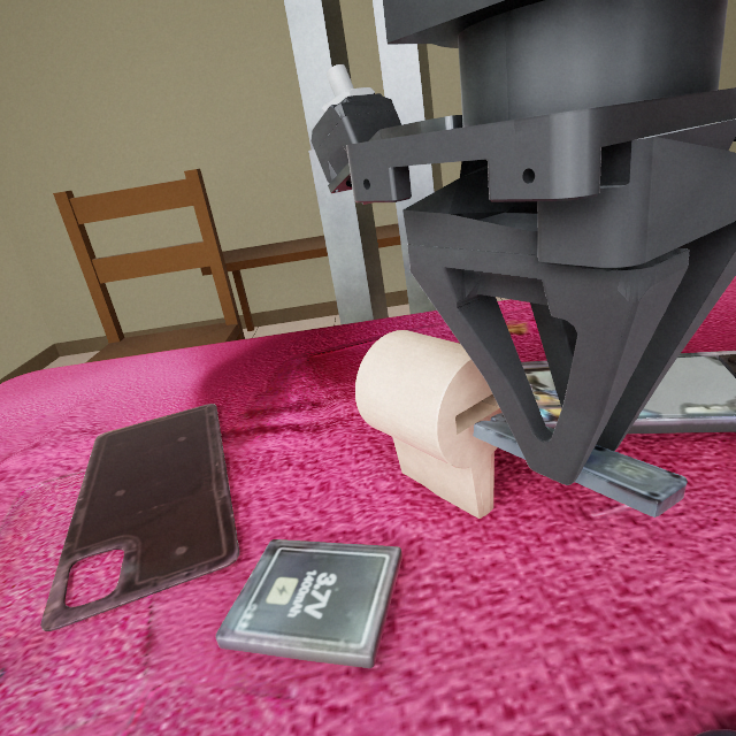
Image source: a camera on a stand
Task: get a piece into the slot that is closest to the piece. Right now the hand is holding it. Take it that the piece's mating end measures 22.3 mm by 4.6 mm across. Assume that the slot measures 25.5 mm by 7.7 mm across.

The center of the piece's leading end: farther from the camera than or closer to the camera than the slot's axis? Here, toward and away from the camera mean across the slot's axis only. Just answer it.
Farther
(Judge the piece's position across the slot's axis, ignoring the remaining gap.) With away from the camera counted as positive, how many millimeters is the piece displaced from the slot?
1 mm
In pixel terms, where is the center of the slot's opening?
x=479, y=411
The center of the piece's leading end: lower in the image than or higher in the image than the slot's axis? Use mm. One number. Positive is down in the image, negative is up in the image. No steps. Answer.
+3
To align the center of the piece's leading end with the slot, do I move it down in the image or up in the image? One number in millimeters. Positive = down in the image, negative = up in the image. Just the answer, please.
-3
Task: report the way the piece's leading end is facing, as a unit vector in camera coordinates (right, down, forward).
[-0.62, -0.24, 0.75]
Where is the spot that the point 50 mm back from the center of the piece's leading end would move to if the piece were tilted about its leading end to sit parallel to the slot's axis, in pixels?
x=620, y=472
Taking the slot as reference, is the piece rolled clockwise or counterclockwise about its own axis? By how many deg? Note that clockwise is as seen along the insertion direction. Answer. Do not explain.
Clockwise, 13°
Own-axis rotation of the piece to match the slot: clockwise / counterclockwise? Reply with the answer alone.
Counterclockwise
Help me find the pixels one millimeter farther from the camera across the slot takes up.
1.6
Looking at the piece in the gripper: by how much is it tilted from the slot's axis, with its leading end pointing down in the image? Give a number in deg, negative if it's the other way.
-1
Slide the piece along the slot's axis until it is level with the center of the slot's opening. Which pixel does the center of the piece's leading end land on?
x=479, y=418
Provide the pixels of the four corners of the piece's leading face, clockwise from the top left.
x=471, y=421, x=504, y=411, x=503, y=422, x=470, y=433
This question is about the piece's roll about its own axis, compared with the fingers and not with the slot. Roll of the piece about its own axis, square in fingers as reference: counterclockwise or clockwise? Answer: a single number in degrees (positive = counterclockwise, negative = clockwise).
-11
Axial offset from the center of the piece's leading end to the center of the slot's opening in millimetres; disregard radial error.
4 mm
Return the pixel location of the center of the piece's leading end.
x=487, y=422
